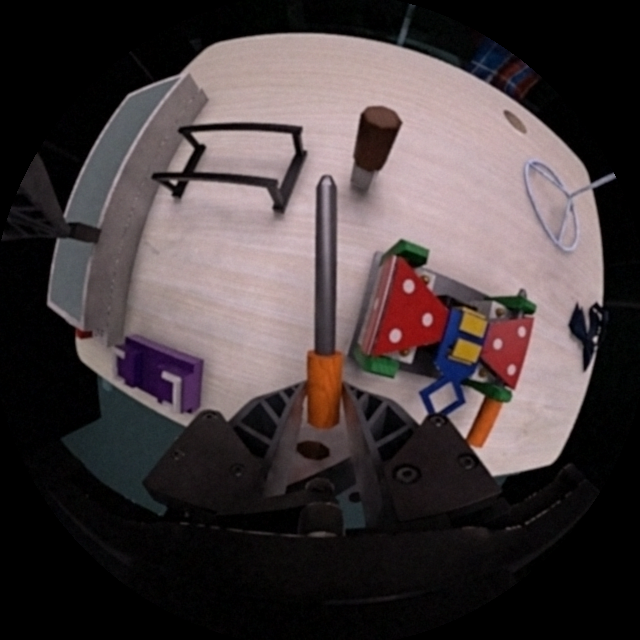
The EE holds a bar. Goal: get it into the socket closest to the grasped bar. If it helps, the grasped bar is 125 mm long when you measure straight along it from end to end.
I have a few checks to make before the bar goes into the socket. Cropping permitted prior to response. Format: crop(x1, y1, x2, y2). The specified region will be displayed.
crop(230, 300, 430, 500)
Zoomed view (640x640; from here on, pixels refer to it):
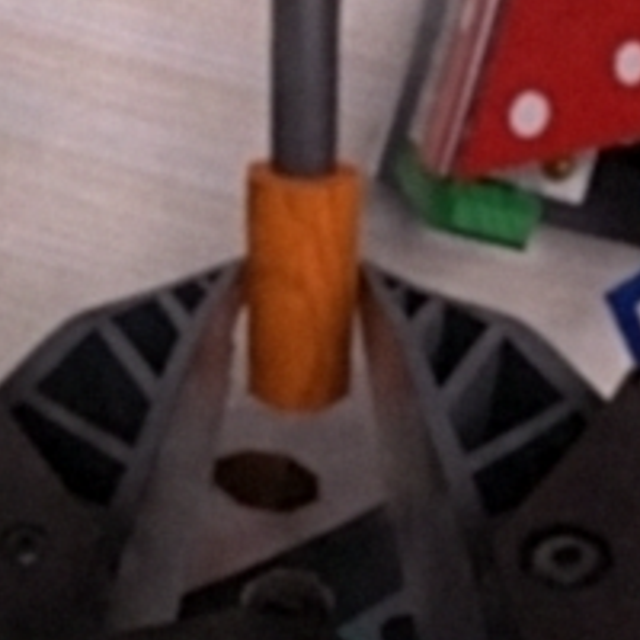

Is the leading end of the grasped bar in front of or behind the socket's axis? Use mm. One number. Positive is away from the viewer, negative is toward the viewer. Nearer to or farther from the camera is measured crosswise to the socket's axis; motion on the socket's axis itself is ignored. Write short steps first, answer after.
Leading end at [299, 384], socket at [266, 479]
Gap along the axis ≈ 19.4 mm
Pushed straight in, it lands at [277, 473]
Its miss has a component of 8.5 px away from the viewer
Scale that way ≈ 3.12 px/mm
Offset = 8.5 / 3.12 = 2.7 mm
Answer: 2.7

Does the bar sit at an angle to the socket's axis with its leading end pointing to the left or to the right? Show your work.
Leading end at [299, 384]
50 mm back along its center line: [304, 97]
If it were straight, that would be at [363, 97]
The difference has a component of 56.4 px to the left
At about 6.64 px/mm, that's 56.4 / 6.64 = 8.5 mm
Its back end leans asin(8.5 / 50) = 10° that way, so its leading end points to the right
Answer: right

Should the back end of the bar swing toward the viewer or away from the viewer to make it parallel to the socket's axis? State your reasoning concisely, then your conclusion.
If it were straight, the bar would be seen about 62° from end-on
It's seen about 55° from end-on
Its back end leans 62 - 55 = 7° toward the viewer, so its leading end points away from the viewer
Answer: away

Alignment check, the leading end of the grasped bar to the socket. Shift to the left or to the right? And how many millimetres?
left, 1.6 mm
